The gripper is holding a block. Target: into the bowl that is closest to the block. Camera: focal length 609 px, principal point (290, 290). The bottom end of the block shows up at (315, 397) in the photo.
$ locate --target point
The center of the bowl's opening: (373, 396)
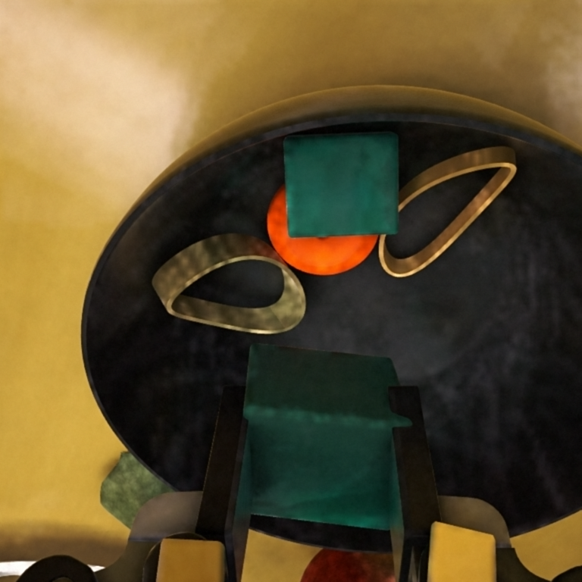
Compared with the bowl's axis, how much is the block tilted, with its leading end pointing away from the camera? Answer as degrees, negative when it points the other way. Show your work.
Leading end at (315, 397)
20 mm back along its center line: (310, 447)
If it were straight, that would be at (310, 461)
The difference has a component of 12.2 px toward the camera
At about 2.66 px/mm, that's 12.2 / 2.66 = 4.6 mm
Its back end leans asin(4.6 / 20) = 13° that way, so its leading end points away from the camera
So: 13
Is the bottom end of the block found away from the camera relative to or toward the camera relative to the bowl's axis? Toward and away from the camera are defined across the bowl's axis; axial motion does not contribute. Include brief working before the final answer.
Leading end at (315, 397), bowl at (373, 396)
Gap along the axis ≈ 12.4 mm
Pushed straight in, it lands at (317, 363)
Its miss has a component of 31.3 px toward the camera
Scale that way ≈ 2.46 px/mm
Offset = 31.3 / 2.46 = 12.7 mm
So: toward
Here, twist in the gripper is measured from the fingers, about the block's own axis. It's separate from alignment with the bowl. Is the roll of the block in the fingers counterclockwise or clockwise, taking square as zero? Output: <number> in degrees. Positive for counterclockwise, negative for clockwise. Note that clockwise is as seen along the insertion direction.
-5
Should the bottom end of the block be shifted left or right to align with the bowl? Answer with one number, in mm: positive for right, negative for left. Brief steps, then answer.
Leading end at (315, 397), bowl at (373, 396)
Gap along the axis ≈ 12.4 mm
Pushed straight in, it lands at (317, 363)
Its miss has a component of 56.8 px left
Scale that way ≈ 3.55 px/mm
Offset = 56.8 / 3.55 = 16.0 mm
So: 16.0
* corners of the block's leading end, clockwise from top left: (248, 340), (393, 355), (377, 451), (244, 435)
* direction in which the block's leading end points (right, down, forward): [0.09, -0.42, 0.90]
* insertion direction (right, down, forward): [0.08, -0.62, 0.78]
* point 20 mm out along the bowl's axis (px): (375, 454)
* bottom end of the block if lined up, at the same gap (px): (374, 431)
